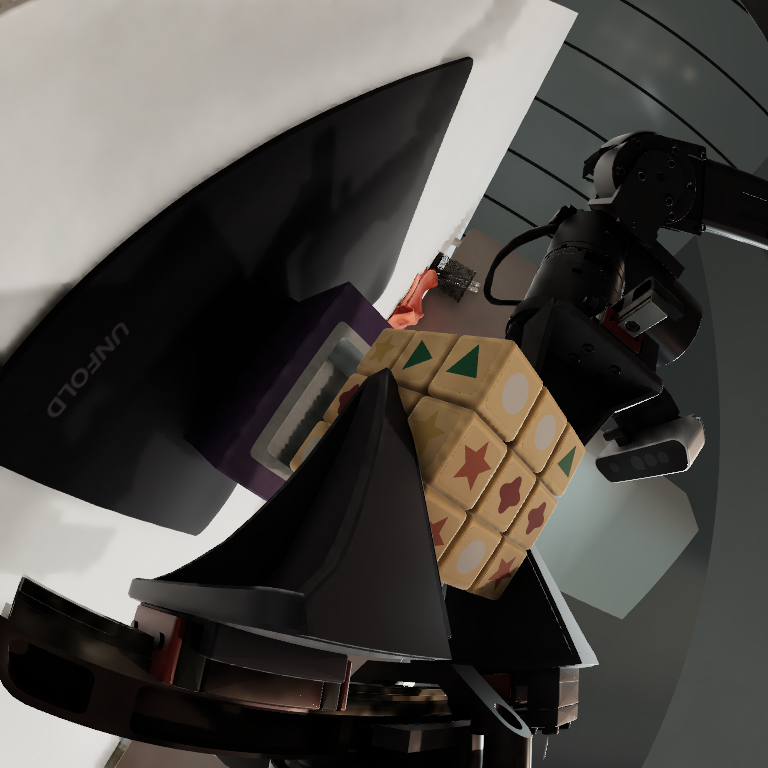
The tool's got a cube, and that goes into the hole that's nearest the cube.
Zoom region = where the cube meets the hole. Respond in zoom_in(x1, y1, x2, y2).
zoom_in(100, 270, 530, 700)
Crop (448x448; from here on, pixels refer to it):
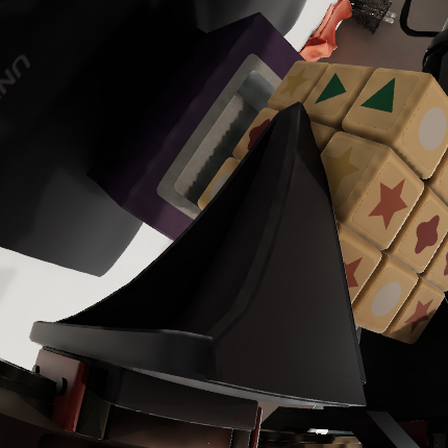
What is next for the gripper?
Tilt the cube's back end 10 degrees toward the top of the picture and 2 degrees further from the camera, pivoting on its leading end. Roll it 3 degrees clockwise, as seen from its back end. Move the cube 0.5 mm toward the bottom of the picture and 4.8 mm further from the camera. Then guide it straight in.
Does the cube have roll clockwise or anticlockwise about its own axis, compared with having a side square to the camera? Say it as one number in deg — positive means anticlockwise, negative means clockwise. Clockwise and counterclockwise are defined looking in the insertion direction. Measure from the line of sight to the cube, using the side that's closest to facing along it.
-8
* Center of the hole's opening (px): x=264, y=166
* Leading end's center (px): x=302, y=172
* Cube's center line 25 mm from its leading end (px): x=346, y=195
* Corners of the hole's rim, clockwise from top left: x=253, y=67, x=337, y=149, x=275, y=257, x=171, y=187
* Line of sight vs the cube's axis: 37 degrees
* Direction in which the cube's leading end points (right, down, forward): [-0.52, -0.17, 0.84]
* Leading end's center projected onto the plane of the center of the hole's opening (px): x=255, y=163
